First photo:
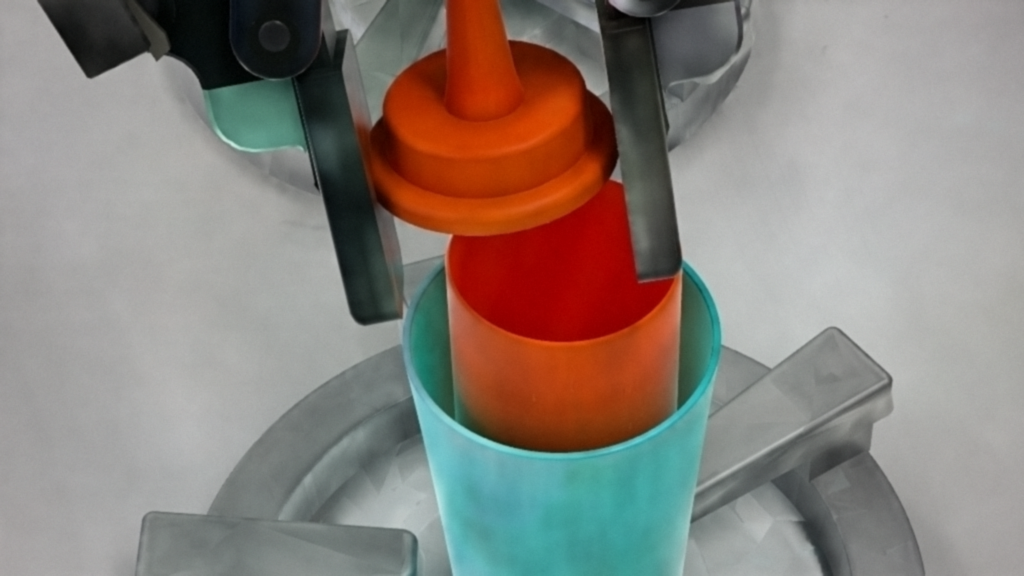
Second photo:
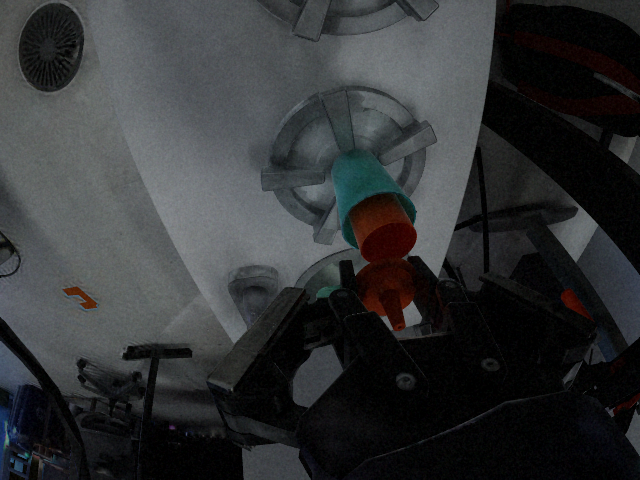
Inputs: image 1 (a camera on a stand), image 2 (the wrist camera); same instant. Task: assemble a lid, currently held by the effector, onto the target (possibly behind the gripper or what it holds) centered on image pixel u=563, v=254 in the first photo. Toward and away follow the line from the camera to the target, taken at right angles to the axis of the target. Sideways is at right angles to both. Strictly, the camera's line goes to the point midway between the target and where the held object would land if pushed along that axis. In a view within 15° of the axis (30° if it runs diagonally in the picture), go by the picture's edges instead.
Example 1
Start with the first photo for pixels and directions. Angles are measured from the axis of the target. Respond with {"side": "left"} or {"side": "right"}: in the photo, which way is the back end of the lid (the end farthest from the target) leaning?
{"side": "left"}
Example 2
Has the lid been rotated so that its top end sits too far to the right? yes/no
no
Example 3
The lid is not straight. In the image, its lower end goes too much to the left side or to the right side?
right
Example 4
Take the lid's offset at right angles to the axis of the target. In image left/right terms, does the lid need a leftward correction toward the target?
No
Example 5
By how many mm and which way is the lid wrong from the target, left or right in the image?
10 mm left
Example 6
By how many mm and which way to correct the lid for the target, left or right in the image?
10 mm right
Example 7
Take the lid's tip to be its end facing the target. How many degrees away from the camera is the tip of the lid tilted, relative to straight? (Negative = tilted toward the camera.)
-8.9°
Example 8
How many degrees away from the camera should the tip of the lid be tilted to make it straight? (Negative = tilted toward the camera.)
8.9°
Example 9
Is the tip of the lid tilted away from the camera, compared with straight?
No
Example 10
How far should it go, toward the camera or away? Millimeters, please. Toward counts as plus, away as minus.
-4 mm
